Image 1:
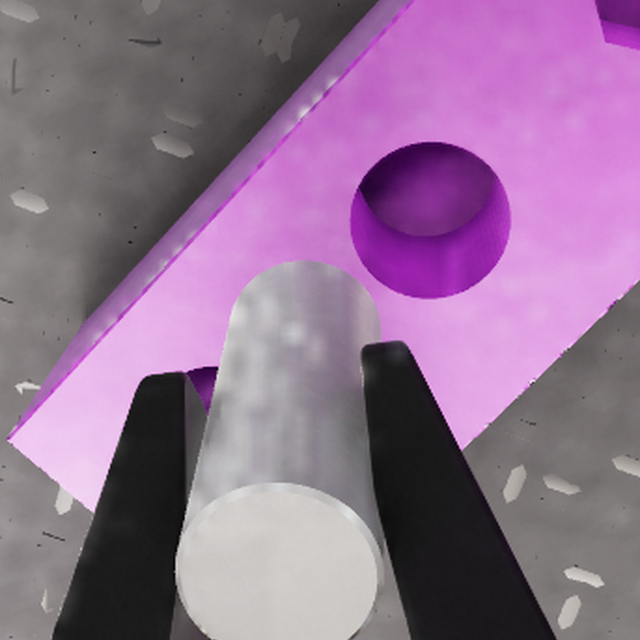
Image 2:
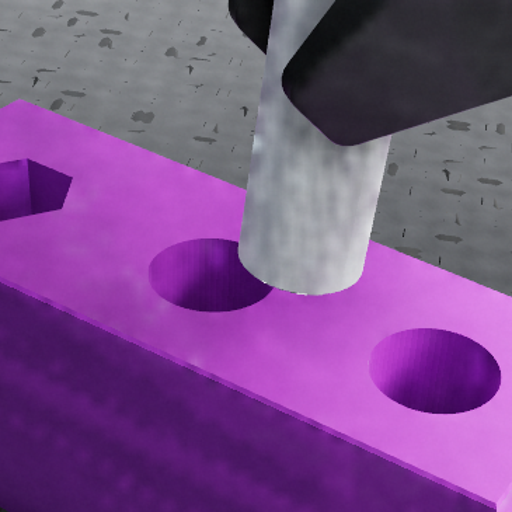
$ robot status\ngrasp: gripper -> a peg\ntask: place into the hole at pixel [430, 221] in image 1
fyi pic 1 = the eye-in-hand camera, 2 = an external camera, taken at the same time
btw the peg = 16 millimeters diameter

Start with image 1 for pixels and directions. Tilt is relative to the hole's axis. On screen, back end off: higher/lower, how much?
Lower, 6°

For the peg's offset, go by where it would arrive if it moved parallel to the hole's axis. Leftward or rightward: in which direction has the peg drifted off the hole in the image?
Leftward

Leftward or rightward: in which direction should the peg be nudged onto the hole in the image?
Rightward

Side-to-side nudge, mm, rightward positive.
13 mm

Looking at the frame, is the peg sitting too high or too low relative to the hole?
Too low

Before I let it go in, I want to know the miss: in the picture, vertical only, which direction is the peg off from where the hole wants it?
Down
